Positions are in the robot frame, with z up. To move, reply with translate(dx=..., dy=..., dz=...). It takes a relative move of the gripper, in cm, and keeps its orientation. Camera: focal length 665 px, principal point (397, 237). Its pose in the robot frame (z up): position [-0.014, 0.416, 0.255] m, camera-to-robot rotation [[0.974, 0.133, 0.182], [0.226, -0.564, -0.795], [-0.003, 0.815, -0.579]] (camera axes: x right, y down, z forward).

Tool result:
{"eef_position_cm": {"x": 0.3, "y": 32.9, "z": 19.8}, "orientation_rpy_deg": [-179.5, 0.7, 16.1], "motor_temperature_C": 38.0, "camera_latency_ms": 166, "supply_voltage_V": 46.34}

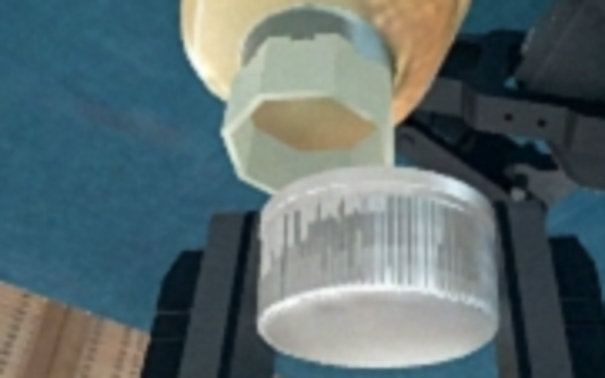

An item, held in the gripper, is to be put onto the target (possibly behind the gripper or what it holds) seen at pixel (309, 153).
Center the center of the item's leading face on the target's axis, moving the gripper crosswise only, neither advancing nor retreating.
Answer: translate(dx=-1.2, dy=-0.6, dz=0.0)
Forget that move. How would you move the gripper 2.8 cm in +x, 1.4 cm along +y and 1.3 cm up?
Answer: translate(dx=2.8, dy=1.4, dz=1.3)
